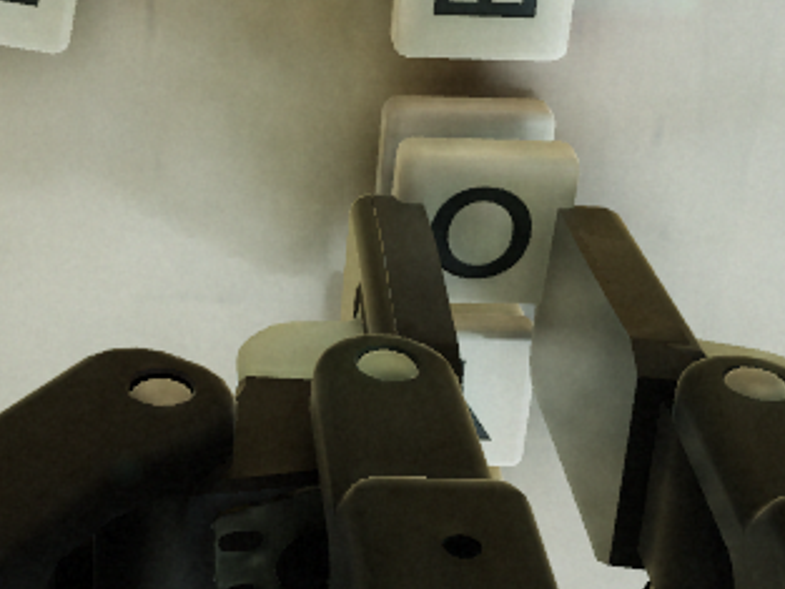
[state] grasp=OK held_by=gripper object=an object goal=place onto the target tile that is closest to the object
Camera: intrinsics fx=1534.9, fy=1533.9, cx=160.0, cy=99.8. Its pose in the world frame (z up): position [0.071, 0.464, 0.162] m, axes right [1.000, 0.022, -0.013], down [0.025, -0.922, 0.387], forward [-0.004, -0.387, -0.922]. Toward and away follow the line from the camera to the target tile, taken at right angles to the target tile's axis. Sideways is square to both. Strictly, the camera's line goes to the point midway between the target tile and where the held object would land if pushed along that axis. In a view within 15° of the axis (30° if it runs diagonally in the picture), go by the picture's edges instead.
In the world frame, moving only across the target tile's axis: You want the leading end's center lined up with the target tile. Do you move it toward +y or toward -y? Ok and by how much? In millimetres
0.0 mm

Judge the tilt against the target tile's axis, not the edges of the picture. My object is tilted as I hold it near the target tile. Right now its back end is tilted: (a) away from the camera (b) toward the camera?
a

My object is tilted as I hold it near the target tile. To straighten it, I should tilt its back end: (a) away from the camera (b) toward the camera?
b

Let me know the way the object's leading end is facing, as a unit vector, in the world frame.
[-0.01, 0.09, -1.00]

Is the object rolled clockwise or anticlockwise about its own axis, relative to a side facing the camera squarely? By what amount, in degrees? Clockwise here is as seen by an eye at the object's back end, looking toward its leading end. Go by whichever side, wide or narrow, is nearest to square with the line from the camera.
Clockwise, 22°

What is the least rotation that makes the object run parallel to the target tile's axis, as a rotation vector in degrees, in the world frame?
[-5, -1, 0]

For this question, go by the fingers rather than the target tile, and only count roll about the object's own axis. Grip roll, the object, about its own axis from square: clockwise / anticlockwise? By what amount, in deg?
Anticlockwise, 1°
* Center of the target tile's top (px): (465, 188)
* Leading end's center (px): (475, 212)
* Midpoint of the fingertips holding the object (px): (471, 278)
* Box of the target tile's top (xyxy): [374, 108, 559, 264]
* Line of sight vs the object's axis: 34°
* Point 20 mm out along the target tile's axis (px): (498, 274)
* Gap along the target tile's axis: 6.2 mm
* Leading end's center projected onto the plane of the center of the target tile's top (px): (466, 188)
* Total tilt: 5°
